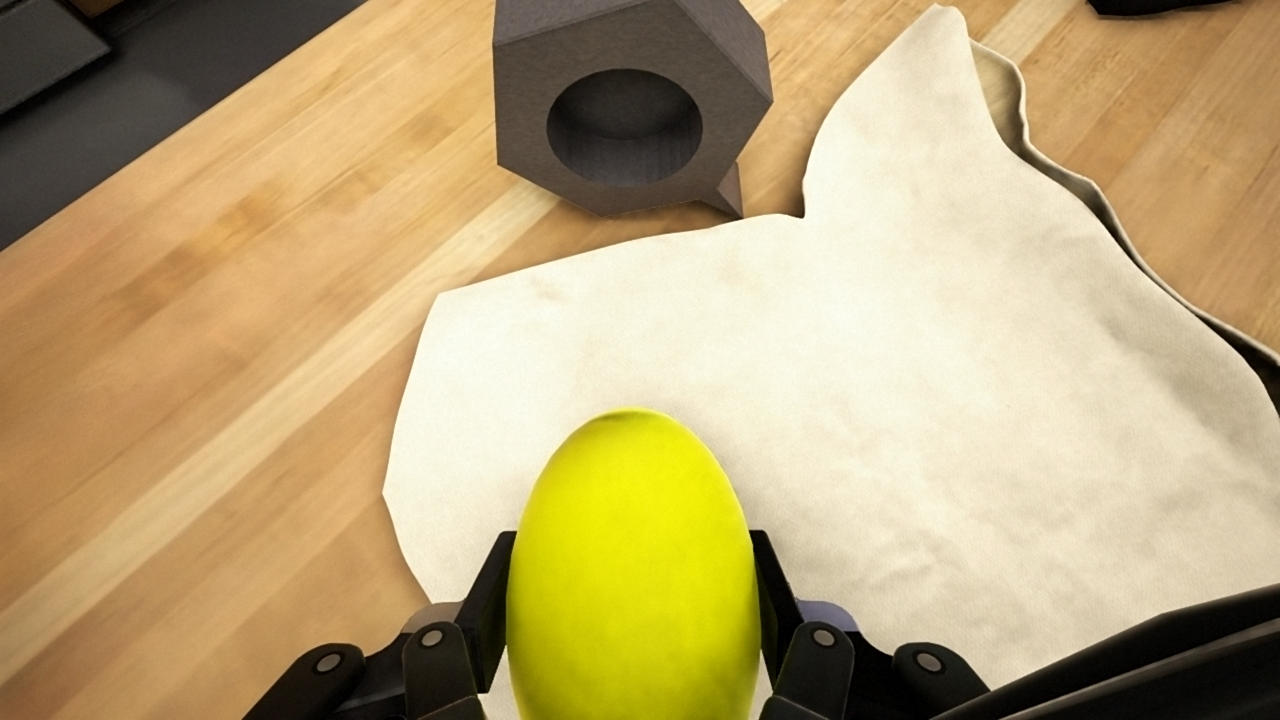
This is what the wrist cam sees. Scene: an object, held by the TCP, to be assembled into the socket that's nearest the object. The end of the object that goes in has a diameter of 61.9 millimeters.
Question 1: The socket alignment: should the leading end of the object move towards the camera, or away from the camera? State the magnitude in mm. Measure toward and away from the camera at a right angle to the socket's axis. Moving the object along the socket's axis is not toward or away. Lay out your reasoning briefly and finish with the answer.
Leading end at [630, 409], socket at [625, 136]
Gap along the axis ≈ 112.2 mm
Pushed straight in, it lands at [625, 137]
Its miss has a component of 0.1 px away from the camera
Scale that way ≈ 1.84 px/mm
Offset = 0.1 / 1.84 = 0.1 mm
Answer: Towards, 0.1 mm
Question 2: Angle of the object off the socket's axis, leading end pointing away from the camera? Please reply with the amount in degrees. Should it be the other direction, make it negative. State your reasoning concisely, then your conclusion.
Leading end at [630, 409]
50 mm back along its center line: [633, 573]
If it were straight, that would be at [633, 571]
The difference has a component of 2.0 px towards the camera
At about 0.46 px/mm, that's 2.0 / 0.46 = 4.3 mm
Its tail end leans asin(4.3 / 50) = 5° that way, so its leading end points away from the camera
Answer: 5
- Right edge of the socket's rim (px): [702, 136]
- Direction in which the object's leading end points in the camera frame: [-0.03, -0.93, 0.37]
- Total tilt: 5°
